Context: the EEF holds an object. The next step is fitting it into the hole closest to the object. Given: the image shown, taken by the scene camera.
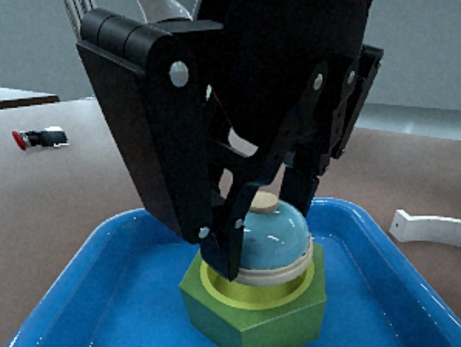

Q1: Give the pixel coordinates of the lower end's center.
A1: x=262, y=250
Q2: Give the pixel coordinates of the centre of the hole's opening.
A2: x=257, y=263
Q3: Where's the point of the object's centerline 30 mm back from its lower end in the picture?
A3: x=261, y=212
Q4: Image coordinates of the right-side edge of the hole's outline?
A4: x=307, y=261
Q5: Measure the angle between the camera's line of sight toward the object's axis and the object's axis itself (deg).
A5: 50 deg
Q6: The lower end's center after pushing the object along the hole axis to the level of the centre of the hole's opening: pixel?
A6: x=262, y=266
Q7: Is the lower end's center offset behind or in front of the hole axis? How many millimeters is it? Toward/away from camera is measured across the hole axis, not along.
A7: In front, 3.1 mm
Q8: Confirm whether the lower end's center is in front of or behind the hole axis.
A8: In front
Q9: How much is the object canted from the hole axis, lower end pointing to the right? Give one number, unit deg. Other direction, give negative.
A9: 0
